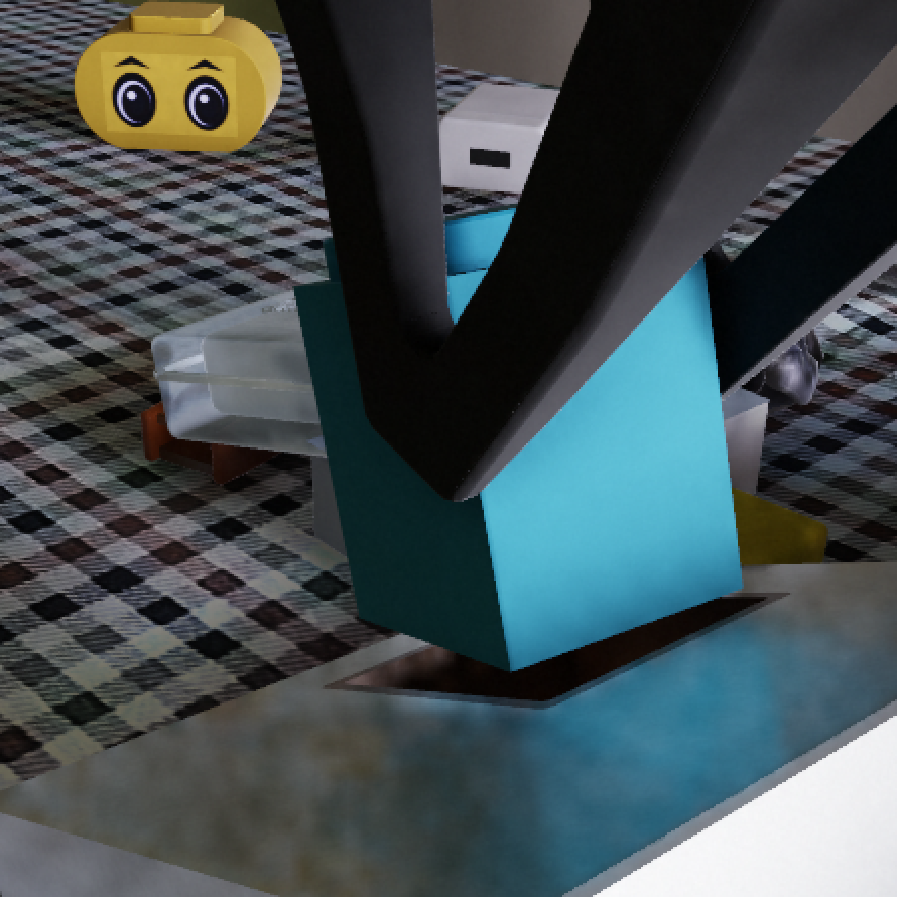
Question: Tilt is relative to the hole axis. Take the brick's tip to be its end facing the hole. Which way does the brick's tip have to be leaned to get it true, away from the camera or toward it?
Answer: Toward
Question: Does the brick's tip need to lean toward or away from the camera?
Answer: It needs to lean toward the camera.
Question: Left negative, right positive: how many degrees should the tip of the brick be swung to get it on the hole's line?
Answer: 4°
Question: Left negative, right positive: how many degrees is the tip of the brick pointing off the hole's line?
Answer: -4°
